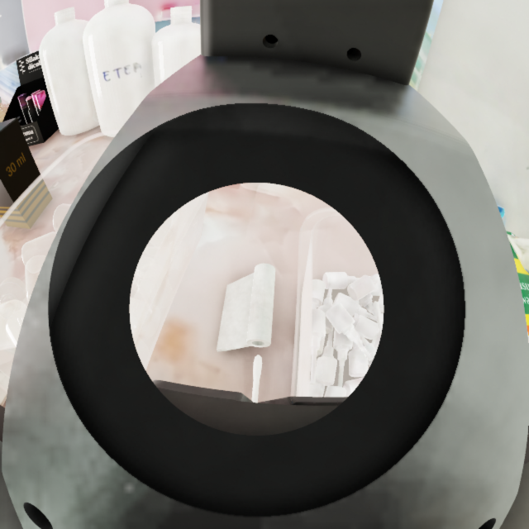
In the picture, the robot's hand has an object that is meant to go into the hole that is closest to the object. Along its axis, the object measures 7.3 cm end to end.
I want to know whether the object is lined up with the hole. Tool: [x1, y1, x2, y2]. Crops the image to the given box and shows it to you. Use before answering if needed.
[210, 330, 310, 430]
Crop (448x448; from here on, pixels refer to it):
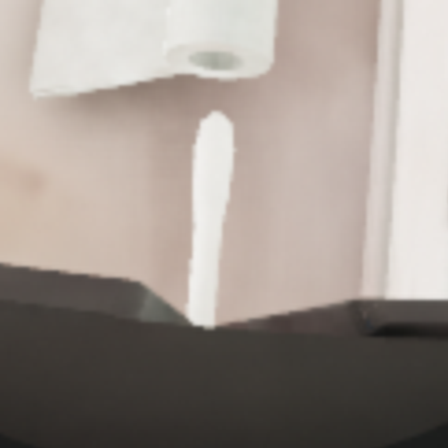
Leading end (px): (217, 114)
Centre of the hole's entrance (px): (217, 61)
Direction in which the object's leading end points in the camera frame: [0.07, -0.80, 0.59]
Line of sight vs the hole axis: 71°
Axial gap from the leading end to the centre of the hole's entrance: 8.0 mm
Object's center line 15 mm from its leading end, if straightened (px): (206, 244)
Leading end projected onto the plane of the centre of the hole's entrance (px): (223, 47)
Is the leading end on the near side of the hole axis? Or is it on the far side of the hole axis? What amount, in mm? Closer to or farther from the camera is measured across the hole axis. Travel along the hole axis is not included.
4.8 mm to the near side
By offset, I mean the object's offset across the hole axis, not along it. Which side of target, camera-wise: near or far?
Near.
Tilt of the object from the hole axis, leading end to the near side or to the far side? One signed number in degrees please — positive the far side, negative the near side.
0
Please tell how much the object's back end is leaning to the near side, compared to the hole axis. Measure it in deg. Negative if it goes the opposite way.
0
